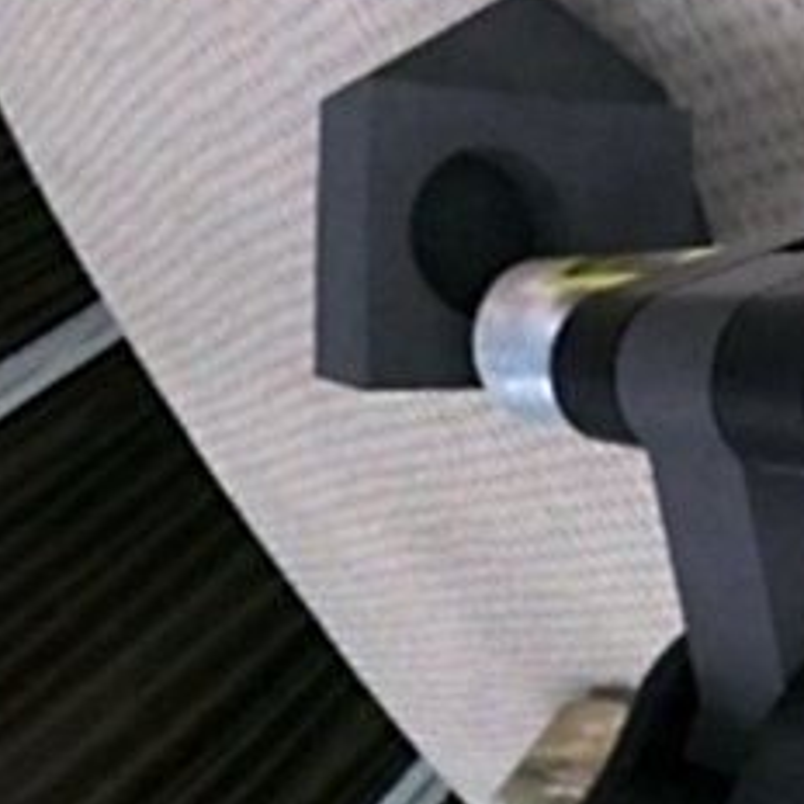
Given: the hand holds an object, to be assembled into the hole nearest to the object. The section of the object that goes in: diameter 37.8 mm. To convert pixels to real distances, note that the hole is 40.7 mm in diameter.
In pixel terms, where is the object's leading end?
[539, 341]
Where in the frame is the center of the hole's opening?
[491, 232]
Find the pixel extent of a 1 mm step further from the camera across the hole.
4.0
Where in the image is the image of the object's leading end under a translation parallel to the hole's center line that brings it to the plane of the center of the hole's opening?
[530, 340]
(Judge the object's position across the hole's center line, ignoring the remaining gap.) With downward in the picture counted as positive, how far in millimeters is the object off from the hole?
+25 mm
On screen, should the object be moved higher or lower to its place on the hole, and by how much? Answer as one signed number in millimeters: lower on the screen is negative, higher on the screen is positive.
+25 mm
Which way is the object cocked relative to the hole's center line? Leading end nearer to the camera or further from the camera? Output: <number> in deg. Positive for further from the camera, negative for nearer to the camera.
-10
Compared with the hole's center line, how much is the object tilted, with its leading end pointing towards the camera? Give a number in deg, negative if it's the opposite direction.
+10
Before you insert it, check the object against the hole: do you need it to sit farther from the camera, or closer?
Closer
